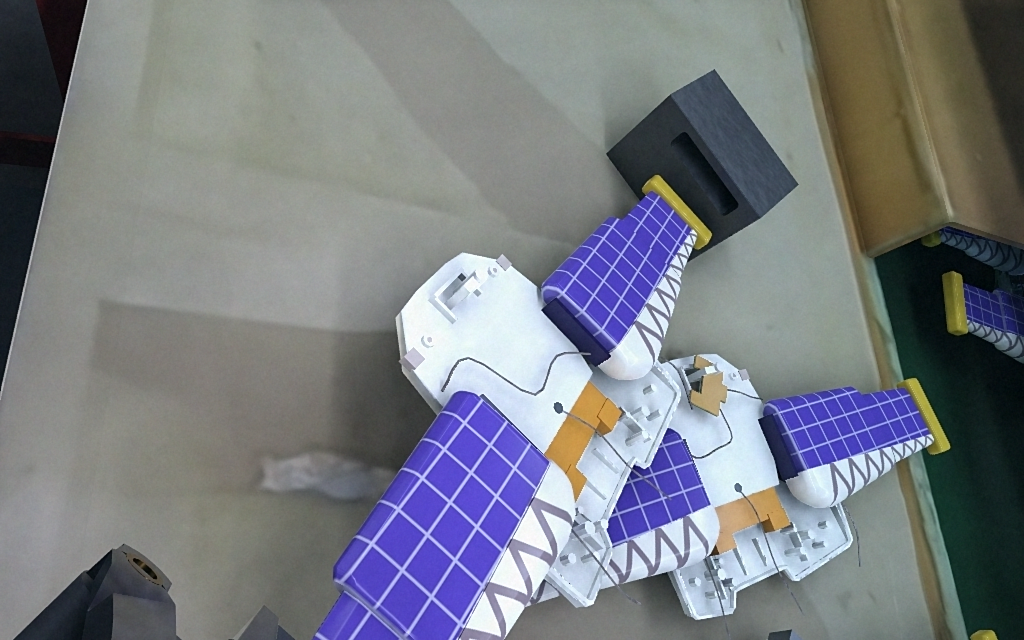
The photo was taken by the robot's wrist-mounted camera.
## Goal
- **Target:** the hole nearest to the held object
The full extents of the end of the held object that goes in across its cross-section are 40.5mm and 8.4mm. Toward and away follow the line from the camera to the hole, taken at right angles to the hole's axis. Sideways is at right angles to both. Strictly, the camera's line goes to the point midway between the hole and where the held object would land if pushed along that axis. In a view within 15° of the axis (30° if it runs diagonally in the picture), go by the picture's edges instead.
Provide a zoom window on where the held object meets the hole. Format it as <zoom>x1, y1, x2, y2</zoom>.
<zoom>450, 0, 860, 410</zoom>
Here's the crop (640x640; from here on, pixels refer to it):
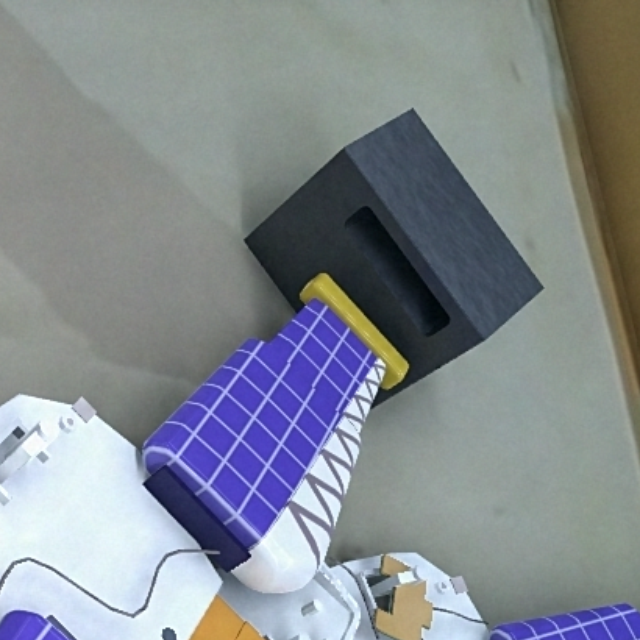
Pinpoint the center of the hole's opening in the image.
[396, 272]
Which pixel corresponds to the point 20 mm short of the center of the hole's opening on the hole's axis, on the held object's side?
[362, 297]
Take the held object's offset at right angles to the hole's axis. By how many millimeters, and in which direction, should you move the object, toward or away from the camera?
16.8 mm toward the camera
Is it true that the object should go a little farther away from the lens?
No
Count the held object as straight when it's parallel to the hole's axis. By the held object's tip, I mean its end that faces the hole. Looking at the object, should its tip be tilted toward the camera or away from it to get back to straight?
toward
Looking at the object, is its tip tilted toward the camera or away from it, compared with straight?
away
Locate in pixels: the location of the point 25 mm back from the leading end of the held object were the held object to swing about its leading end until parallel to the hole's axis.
[314, 357]
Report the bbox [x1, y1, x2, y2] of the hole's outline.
[341, 202, 453, 339]
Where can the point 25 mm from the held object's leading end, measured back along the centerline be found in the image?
[336, 360]
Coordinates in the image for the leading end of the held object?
[359, 324]
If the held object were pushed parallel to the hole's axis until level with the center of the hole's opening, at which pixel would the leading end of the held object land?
[371, 315]
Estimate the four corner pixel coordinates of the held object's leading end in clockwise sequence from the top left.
[305, 284], [324, 268], [412, 364], [392, 379]
